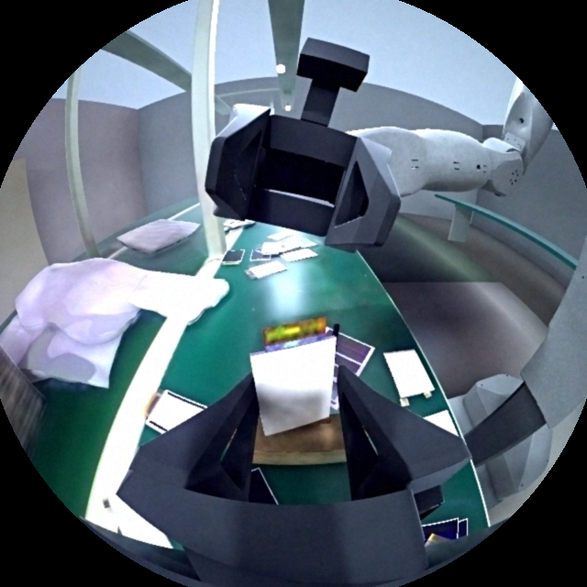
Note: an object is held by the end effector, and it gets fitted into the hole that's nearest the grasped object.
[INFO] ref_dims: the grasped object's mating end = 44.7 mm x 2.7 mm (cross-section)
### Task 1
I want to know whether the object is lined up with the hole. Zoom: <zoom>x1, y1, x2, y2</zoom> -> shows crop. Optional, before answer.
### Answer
<zoom>220, 330, 380, 490</zoom>
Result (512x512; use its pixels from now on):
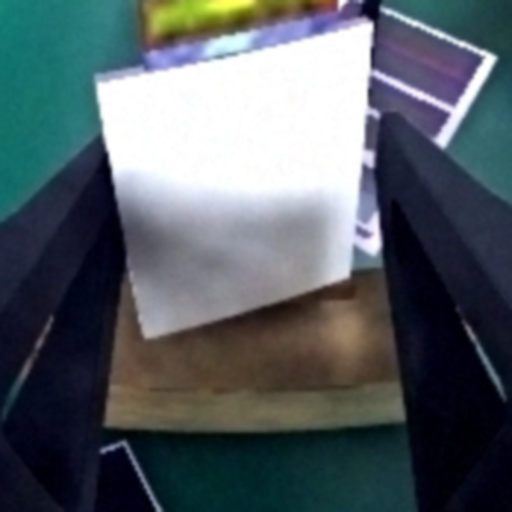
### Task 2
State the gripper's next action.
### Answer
Swing the object's upper end 15.5° nearer to the camera, pivoting on its bottom. Twist it 20.4° clockwise, as seen from its upper end. Shift the object 0.9 mm to the right and 5.6 mm further from the camera. Then slide it straight in.
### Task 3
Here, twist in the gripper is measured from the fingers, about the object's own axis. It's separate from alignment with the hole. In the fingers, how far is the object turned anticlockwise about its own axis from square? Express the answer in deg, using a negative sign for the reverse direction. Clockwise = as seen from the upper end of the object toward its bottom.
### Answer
21.2
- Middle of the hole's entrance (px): (253, 296)
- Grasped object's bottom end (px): (249, 306)
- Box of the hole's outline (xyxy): [147, 284, 359, 302]
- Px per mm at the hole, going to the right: 4.6
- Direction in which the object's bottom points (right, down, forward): [0.02, 0.95, 0.31]
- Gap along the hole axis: 8.2 mm
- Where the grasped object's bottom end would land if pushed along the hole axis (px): (249, 319)
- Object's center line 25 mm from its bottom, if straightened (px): (249, 256)
